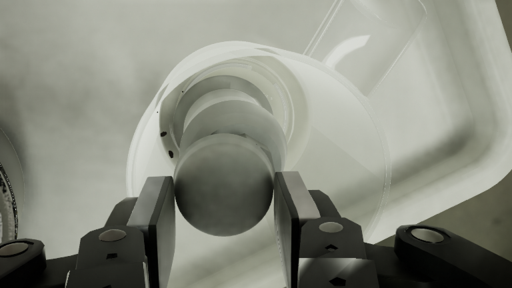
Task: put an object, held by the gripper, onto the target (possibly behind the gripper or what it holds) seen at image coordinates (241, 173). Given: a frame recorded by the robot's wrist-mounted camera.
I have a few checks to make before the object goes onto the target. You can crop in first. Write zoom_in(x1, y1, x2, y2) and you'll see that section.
zoom_in(110, 20, 330, 240)
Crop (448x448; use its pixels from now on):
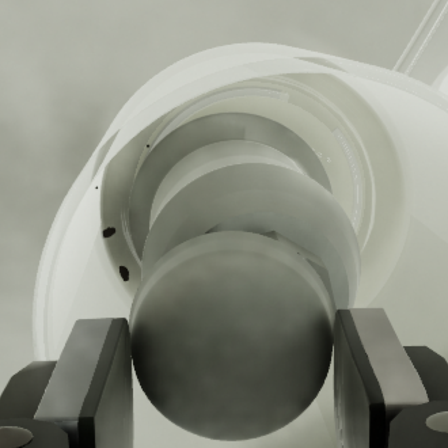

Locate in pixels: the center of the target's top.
(267, 313)

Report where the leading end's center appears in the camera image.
(232, 330)

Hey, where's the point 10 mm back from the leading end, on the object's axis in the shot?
(232, 355)

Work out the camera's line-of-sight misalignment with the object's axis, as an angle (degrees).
19 deg

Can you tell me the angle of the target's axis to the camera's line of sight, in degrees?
20 deg

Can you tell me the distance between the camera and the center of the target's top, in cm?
18.0 cm

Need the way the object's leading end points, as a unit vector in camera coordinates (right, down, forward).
[-0.05, -0.26, 0.96]

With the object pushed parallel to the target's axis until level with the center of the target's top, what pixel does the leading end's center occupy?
(223, 294)

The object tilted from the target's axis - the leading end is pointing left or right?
right

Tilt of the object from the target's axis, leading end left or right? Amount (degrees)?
right, 4 deg

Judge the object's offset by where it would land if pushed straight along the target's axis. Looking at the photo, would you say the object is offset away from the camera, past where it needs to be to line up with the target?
No

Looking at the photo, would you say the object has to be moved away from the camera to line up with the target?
Yes
